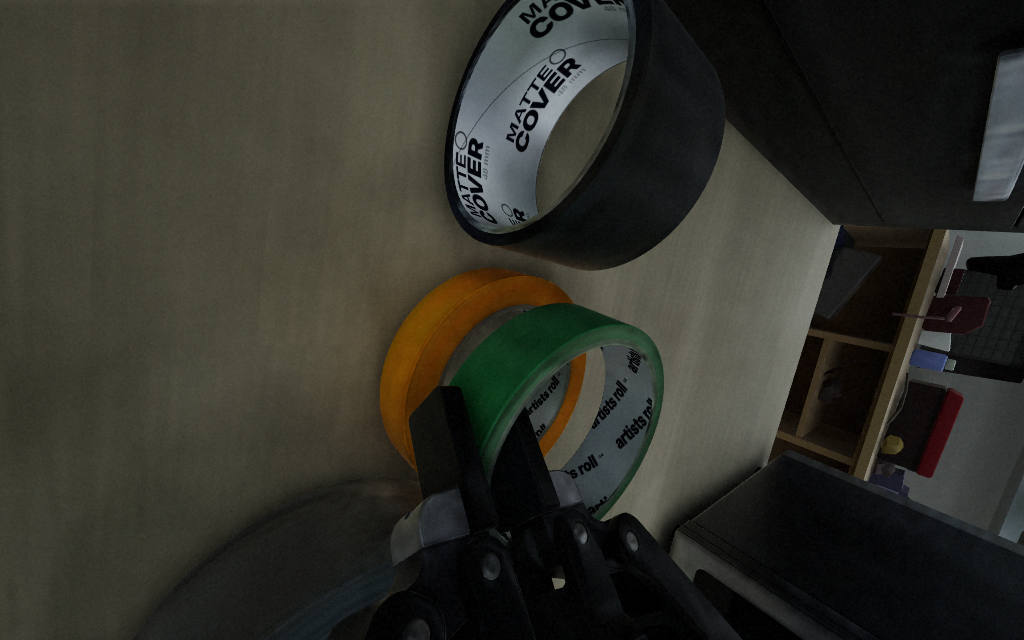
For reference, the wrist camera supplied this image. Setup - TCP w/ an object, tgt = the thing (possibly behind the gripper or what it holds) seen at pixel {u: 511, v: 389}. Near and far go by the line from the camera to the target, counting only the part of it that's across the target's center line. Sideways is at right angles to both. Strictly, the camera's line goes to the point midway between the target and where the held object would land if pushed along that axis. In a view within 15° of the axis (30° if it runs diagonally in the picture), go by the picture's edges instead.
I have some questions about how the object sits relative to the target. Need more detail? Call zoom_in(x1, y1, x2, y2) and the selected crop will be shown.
zoom_in(220, 170, 670, 620)
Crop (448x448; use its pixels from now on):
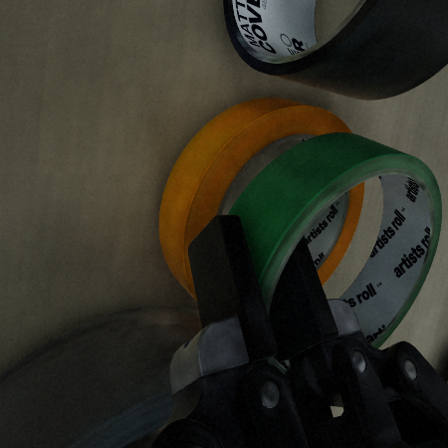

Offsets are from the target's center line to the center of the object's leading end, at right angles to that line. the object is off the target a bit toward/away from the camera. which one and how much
toward, 11.7 mm

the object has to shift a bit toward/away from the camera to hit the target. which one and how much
away, 11.7 mm

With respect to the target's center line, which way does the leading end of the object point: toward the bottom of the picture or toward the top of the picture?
Up

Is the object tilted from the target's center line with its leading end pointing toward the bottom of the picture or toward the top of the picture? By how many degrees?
Up, 5°
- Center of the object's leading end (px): (315, 242)
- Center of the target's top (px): (290, 218)
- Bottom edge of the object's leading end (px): (249, 344)
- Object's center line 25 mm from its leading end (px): (361, 278)
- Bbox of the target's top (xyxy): [181, 104, 365, 326]
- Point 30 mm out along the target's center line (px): (337, 245)
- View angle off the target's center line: 47°
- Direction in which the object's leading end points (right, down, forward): [-0.58, -0.31, 0.75]
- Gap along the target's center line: 28.6 mm
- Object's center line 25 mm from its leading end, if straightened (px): (364, 272)
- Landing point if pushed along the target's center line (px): (271, 216)
